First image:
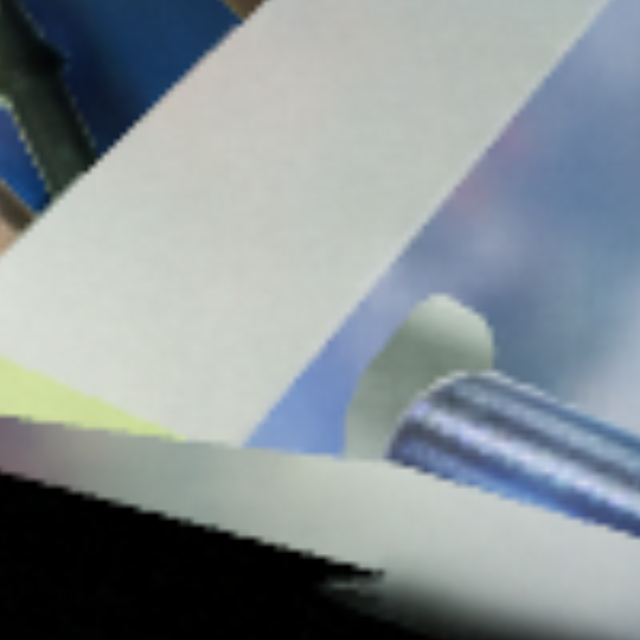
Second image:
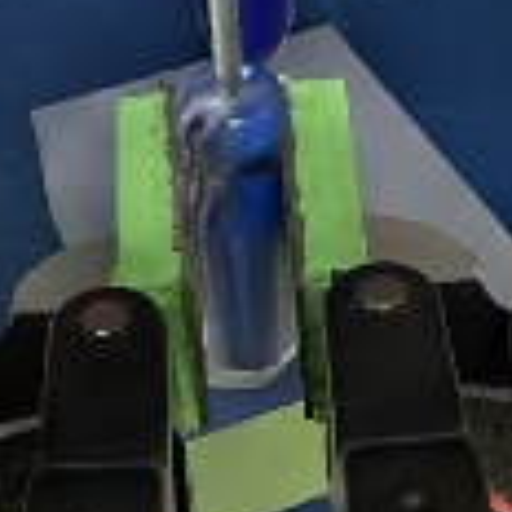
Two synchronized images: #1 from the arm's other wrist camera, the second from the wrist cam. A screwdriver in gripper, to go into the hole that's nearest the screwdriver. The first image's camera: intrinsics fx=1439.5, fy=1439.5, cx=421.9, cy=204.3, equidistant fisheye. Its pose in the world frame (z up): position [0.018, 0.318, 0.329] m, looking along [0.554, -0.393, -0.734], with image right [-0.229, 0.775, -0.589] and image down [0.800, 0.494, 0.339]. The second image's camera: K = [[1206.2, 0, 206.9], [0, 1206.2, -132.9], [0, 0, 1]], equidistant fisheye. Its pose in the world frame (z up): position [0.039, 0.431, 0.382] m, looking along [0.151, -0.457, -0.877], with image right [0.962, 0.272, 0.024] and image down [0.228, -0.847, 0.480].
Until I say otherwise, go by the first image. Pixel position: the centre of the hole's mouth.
(421, 425)

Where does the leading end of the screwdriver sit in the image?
(431, 458)

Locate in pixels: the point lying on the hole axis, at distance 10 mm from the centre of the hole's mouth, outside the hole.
(538, 466)

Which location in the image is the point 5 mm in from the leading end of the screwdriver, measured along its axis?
(482, 483)

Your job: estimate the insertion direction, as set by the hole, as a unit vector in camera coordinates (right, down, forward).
[-0.81, -0.21, 0.55]

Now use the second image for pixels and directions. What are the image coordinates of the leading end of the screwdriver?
(249, 340)

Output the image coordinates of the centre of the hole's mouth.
(236, 342)

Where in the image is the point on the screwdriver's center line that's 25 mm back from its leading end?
(242, 252)

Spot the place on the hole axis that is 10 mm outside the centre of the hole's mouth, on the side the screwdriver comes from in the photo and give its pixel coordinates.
(233, 302)

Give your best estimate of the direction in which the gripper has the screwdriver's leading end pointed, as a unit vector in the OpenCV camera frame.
[0.06, 0.80, 0.60]

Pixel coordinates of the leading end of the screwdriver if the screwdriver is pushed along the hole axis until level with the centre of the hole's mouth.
(249, 345)

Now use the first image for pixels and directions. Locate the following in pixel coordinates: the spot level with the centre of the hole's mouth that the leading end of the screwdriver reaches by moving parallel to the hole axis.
(416, 453)

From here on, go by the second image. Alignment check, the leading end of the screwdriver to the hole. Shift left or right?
Left

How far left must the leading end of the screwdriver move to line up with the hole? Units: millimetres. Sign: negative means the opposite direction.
2.0

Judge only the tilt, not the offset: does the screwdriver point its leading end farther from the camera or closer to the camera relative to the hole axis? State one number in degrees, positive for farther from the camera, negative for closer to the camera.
8

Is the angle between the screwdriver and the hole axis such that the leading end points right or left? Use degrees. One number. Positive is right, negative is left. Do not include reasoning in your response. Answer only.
1

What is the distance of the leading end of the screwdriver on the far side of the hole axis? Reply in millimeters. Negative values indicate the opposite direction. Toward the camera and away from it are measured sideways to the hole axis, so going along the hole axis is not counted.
-0.8

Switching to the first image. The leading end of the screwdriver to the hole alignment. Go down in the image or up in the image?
Up

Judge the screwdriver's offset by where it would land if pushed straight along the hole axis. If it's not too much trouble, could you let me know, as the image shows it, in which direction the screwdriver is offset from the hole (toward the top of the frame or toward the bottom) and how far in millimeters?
Toward the bottom of the frame, 2.1 mm

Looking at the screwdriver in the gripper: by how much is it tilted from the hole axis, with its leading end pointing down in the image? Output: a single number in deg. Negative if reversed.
-5

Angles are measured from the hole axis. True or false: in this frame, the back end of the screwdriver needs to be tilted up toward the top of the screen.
True
